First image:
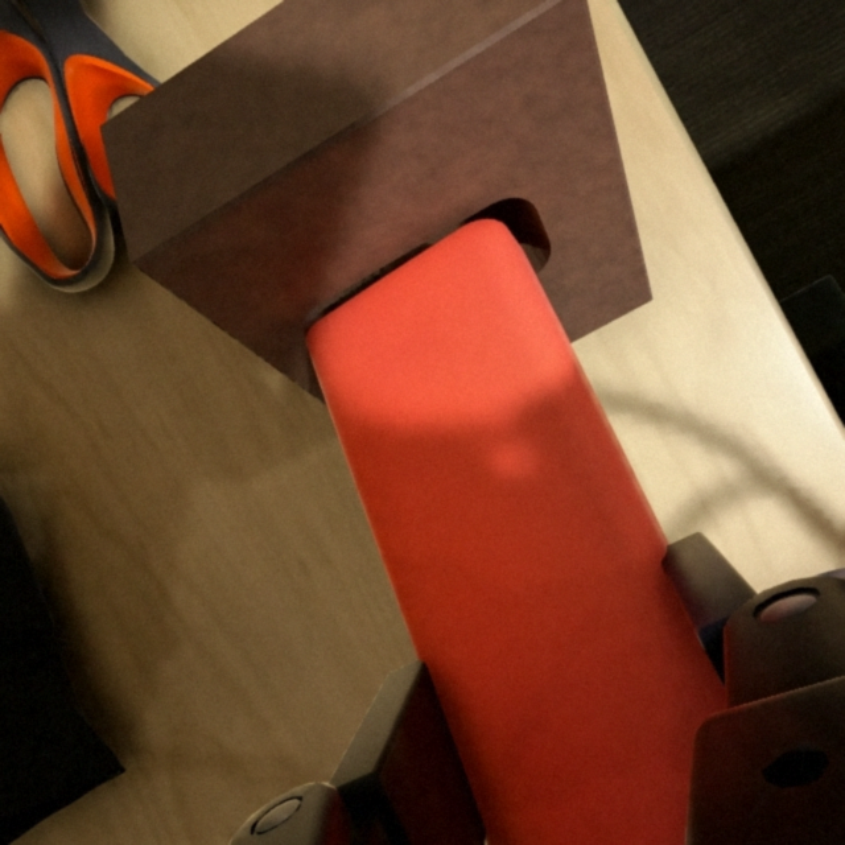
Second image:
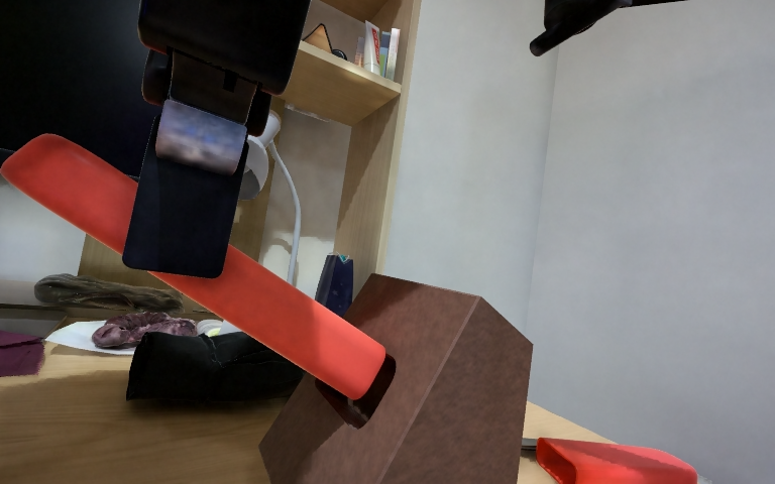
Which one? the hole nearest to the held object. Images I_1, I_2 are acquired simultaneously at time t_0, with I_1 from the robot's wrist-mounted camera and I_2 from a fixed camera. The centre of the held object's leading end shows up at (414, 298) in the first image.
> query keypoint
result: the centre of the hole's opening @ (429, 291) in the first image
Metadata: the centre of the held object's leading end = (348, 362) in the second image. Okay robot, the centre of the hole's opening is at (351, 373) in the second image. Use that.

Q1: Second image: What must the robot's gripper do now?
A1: Twist the held object 6 degrees clockwise, as seen from its rear end. Move the held object 2.9 mm toward the bottom of the picture and 2.6 mm to the near side. Then guide it straight in.
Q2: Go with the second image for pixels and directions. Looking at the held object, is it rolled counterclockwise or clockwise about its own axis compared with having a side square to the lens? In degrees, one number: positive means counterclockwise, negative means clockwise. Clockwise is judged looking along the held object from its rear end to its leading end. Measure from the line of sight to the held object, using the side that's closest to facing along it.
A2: 3
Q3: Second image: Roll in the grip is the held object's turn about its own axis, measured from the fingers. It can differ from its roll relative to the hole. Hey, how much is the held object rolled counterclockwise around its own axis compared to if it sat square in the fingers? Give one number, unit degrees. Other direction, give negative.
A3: 7
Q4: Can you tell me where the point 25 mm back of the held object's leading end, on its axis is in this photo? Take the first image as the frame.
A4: (461, 410)
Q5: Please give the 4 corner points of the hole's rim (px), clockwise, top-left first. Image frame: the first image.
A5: (287, 322), (526, 183), (558, 263), (352, 377)
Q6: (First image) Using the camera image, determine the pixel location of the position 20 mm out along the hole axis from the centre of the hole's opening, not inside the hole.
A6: (468, 376)
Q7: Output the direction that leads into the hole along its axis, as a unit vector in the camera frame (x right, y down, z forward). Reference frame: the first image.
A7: [-0.34, -0.82, 0.45]
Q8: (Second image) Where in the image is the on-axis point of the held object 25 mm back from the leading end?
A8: (297, 329)
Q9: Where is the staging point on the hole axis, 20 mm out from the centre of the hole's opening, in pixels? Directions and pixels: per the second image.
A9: (309, 348)
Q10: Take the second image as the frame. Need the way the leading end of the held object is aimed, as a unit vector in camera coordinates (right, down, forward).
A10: [0.69, 0.60, 0.40]
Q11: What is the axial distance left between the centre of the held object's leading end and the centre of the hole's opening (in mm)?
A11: 1.7
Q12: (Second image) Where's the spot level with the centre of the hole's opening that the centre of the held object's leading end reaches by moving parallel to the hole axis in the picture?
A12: (352, 364)
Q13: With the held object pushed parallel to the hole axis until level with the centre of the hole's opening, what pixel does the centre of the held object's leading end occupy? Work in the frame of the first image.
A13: (411, 291)
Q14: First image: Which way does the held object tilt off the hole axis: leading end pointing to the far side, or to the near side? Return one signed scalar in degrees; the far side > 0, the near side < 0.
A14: 0
